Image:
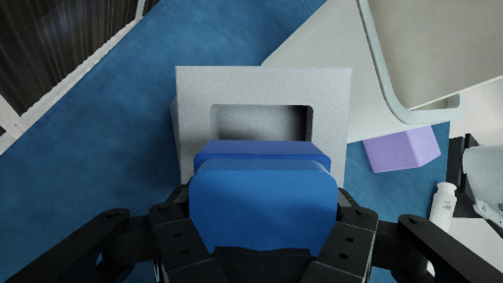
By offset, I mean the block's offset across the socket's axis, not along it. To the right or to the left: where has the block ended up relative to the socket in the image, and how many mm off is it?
To the right, 2.6 mm
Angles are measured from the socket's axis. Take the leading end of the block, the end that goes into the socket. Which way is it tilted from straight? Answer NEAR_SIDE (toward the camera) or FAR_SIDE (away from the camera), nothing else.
FAR_SIDE
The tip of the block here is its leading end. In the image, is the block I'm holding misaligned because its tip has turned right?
No
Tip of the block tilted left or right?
Left
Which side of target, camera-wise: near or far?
Far.
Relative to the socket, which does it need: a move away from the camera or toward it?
toward
